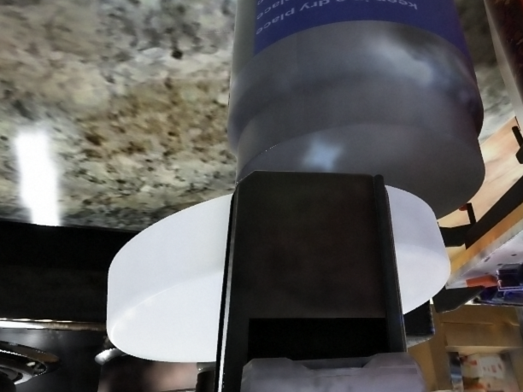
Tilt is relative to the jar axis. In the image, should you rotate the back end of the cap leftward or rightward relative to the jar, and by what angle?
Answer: Leftward, 9°
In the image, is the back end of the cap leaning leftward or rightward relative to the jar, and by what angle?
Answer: Rightward, 9°
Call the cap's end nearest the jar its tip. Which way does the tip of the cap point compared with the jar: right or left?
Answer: Left
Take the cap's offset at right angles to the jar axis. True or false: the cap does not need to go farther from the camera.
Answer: False
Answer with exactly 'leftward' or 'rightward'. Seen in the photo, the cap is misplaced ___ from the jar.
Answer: leftward
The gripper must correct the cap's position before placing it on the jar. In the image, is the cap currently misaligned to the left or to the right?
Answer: To the left
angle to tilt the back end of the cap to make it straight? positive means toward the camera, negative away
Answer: -2°
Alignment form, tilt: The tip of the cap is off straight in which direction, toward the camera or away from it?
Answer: The tip is off straight by 2° away from the camera.
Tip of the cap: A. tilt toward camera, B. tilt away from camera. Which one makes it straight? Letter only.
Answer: A
